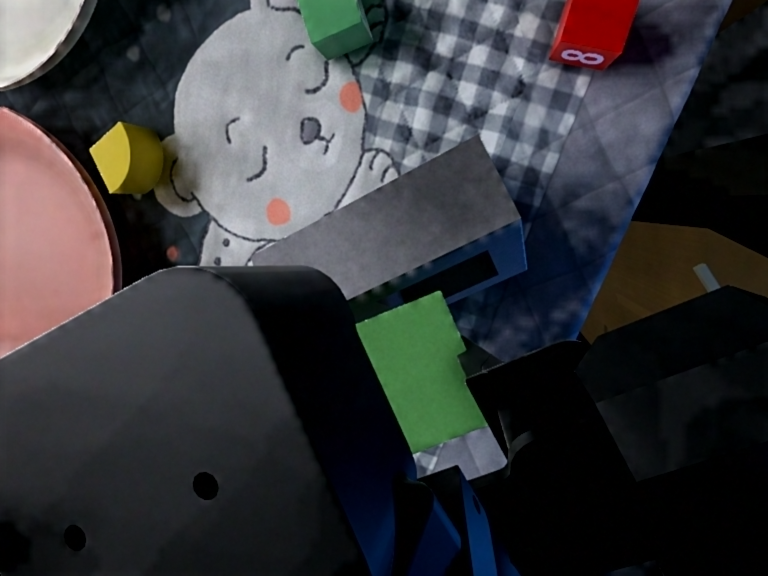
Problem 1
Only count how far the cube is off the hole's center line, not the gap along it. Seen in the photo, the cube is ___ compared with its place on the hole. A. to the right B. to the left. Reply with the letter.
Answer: B
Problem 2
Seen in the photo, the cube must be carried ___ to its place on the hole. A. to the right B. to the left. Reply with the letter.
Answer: A
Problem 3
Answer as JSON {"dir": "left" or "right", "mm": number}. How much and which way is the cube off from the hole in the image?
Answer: {"dir": "left", "mm": 30}
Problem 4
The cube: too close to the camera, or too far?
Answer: Too close
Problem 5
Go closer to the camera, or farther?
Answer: Farther.
